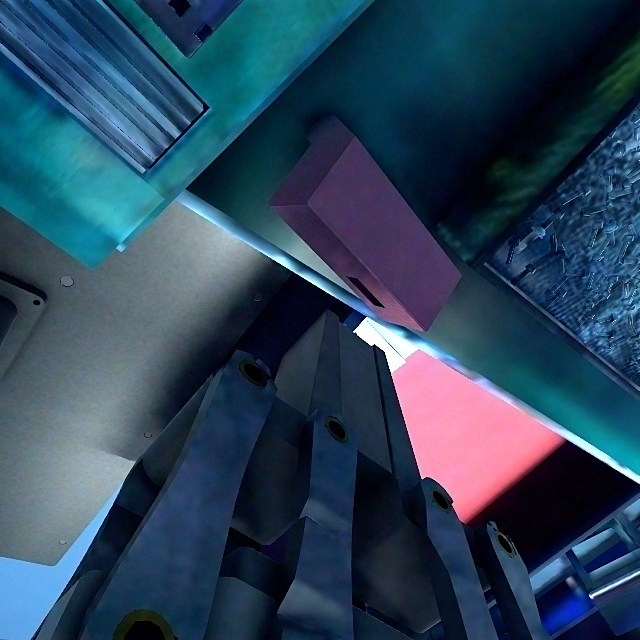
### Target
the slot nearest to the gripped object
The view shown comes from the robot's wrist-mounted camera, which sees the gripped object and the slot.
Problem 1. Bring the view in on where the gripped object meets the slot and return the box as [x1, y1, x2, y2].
[310, 260, 410, 360]
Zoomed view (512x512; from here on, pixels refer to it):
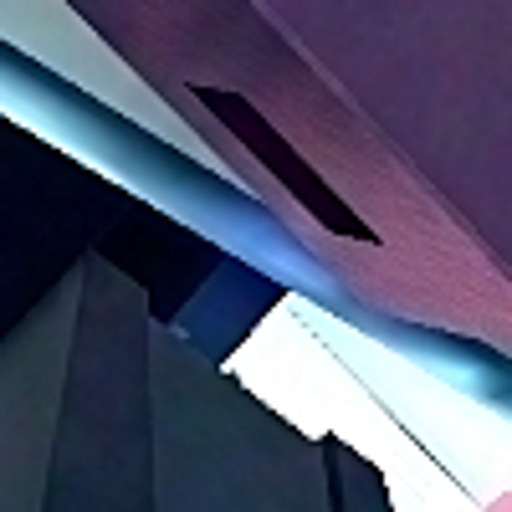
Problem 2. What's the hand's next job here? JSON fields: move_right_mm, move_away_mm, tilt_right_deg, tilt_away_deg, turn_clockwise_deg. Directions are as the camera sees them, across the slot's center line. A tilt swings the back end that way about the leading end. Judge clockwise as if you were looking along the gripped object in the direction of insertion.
{"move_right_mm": -0.2, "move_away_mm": -0.2, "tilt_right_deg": 1, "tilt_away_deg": -4, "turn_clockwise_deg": 7}
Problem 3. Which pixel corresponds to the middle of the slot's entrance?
(286, 165)
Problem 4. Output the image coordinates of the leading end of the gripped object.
(180, 328)
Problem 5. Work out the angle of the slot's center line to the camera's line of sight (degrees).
73
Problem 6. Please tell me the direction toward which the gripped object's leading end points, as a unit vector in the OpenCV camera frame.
[0.57, -0.81, 0.13]
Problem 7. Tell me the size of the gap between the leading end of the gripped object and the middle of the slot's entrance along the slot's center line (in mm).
13.0
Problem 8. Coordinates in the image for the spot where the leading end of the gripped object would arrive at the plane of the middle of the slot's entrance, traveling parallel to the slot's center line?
(287, 167)
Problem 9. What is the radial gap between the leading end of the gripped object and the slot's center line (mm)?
0.3
